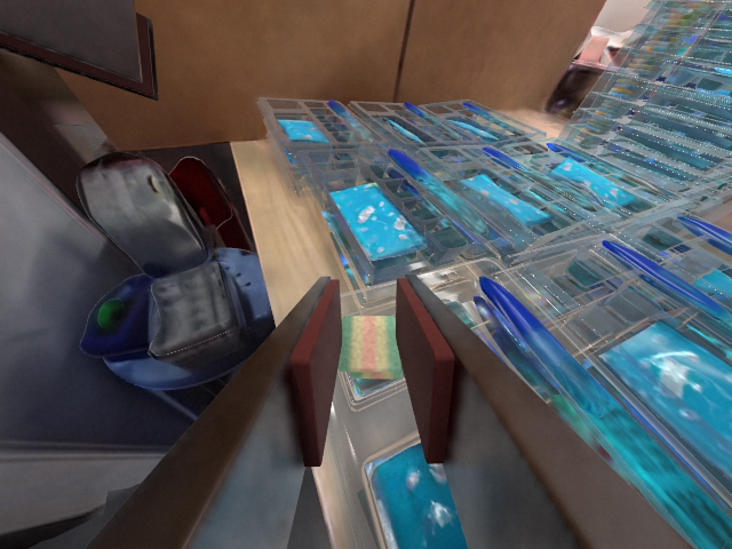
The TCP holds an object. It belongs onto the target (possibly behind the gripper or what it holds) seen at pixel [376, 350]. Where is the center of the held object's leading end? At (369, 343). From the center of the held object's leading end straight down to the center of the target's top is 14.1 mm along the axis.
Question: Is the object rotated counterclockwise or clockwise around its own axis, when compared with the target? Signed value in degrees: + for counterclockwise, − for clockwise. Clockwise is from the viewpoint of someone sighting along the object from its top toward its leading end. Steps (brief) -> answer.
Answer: Across its leading end, its midline runs from (340, 343) to (397, 343)
Matched to the target, that would run from (340, 344) to (397, 342)
So it's rolled about 1° clockwise
So: -1
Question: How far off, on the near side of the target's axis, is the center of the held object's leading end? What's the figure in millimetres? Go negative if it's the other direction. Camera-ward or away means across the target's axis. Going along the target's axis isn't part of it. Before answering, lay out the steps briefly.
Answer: Leading end at (369, 343), target at (376, 350)
Gap along the axis ≈ 14.1 mm
Pushed straight on, it lands at (365, 356)
Its miss has a component of 10.3 px to the near side
Scale that way ≈ 2.35 px/mm
Offset = 10.3 / 2.35 = 4.4 mm
So: 4.4
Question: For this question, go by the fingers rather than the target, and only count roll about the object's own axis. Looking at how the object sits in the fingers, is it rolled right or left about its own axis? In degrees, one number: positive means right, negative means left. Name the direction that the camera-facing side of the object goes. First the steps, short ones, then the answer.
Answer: Across its leading end, its midline runs from (340, 343) to (397, 343)
Square in the fingers, that would run from (340, 343) to (397, 342)
So it's rolled about 1° left
So: -1
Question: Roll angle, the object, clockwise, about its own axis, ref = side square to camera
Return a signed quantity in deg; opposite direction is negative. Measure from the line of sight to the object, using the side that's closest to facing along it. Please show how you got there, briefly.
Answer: Across its leading end, its midline runs from (340, 343) to (397, 343)
Square to the camera, that would run from (340, 343) to (397, 343)
So it's rolled about 0°
So: 0
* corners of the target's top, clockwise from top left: (352, 325), (397, 327), (403, 378), (350, 377)
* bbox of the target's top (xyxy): [350, 325, 403, 378]
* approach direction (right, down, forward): [-0.11, 0.64, 0.76]
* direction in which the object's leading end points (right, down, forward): [0.01, 0.76, 0.65]
